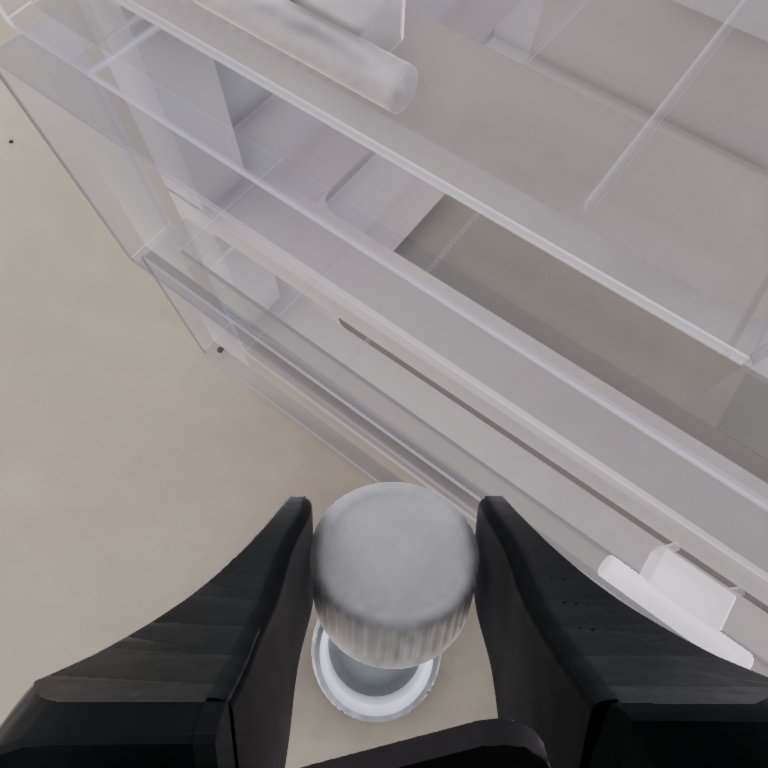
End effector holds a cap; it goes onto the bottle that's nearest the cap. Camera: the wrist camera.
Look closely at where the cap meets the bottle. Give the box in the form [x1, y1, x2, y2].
[120, 378, 510, 768]
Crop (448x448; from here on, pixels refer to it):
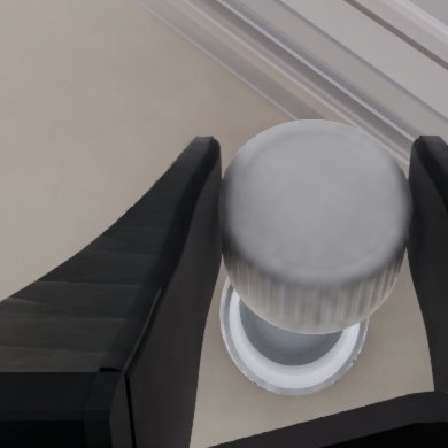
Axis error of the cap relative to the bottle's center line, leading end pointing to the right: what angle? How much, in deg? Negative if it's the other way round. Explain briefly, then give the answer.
Leading end at [312, 243]
10 mm back along its center line: [314, 216]
If it were straight, that would be at [313, 240]
The difference has a component of 0.7 px to the right
At about 5.31 px/mm, that's 0.7 / 5.31 = 0.1 mm
Its rear end leans asin(0.1 / 10) = 1° that way, so its leading end points to the left
Answer: -1
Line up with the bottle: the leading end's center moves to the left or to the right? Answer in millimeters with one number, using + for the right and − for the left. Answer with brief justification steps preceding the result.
Leading end at [312, 243], bottle at [295, 312]
Gap along the axis ≈ 15.9 mm
Pushed straight on, it lands at [309, 247]
Its miss has a component of 14.9 px to the right
Scale that way ≈ 4.56 px/mm
Offset = 14.9 / 4.56 = 3.3 mm
Answer: -3.3
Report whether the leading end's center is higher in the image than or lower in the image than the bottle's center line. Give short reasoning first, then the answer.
Leading end at [312, 243], bottle at [295, 312]
Gap along the axis ≈ 15.9 mm
Pushed straight on, it lands at [309, 247]
Its miss has a component of 65.0 px toward the top of the picture
Scale that way ≈ 4.96 px/mm
Offset = 65.0 / 4.96 = 13.1 mm
Answer: higher
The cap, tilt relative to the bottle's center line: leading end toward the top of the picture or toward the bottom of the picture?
down
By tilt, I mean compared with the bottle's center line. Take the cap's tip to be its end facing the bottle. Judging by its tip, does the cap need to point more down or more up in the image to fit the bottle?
up
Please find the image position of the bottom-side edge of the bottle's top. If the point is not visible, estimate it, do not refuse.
[294, 396]
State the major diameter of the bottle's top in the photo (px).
160 px
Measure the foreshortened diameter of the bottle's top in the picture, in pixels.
143 px
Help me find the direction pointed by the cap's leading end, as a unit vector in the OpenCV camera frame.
[-0.03, 0.76, 0.65]
